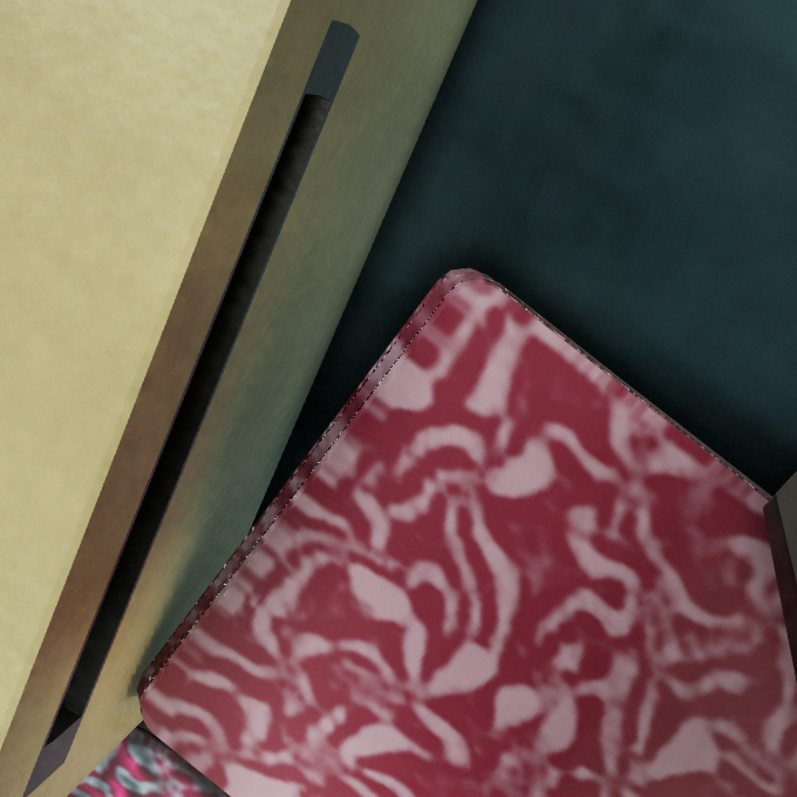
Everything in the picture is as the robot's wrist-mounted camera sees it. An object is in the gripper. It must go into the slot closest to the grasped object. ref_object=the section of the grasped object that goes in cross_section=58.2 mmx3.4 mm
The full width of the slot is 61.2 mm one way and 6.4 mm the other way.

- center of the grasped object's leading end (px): [276, 492]
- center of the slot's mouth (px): [180, 439]
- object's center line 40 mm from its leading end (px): [610, 757]
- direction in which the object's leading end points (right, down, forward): [-0.79, -0.62, 0.03]
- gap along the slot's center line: 0.62 cm
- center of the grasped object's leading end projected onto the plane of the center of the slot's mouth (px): [220, 462]

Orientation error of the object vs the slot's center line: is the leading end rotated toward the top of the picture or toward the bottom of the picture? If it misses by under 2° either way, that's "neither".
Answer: up

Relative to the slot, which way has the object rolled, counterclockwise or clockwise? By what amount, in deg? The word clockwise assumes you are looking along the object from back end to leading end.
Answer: counterclockwise, 1°

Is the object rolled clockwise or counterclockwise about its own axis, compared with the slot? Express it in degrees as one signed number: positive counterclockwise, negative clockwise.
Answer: 1

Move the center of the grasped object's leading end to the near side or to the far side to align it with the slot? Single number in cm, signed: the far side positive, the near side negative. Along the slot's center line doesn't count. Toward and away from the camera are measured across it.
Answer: -1.49

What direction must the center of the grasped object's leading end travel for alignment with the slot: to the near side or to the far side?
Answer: near side

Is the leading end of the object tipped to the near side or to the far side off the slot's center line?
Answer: near side
